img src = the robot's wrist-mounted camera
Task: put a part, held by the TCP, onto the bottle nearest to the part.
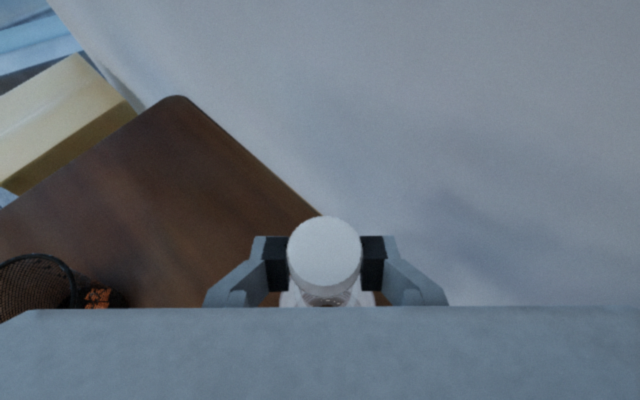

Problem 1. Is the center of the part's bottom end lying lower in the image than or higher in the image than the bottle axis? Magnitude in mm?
higher, 4 mm

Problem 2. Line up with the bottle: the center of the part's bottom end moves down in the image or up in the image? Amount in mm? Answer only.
down, 4 mm

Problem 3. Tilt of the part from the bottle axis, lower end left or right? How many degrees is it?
left, 1°

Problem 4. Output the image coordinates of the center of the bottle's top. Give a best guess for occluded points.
(325, 288)

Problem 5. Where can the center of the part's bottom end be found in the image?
(324, 263)

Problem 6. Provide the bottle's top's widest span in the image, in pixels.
65 px

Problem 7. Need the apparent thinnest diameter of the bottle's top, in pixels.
63 px

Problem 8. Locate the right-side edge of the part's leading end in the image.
(360, 263)

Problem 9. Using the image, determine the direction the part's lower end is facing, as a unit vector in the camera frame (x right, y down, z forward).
[0.01, 0.46, 0.89]

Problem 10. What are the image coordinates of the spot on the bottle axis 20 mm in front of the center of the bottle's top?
(325, 278)

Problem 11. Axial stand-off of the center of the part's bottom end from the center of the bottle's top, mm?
Can't tell exactly from nearly end-on: probably 20 to 39 mm. A look from the side would settle it.

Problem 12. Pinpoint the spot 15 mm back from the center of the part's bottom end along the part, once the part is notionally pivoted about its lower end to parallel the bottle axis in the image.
(323, 252)

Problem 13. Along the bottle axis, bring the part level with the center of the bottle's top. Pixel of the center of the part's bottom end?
(325, 279)
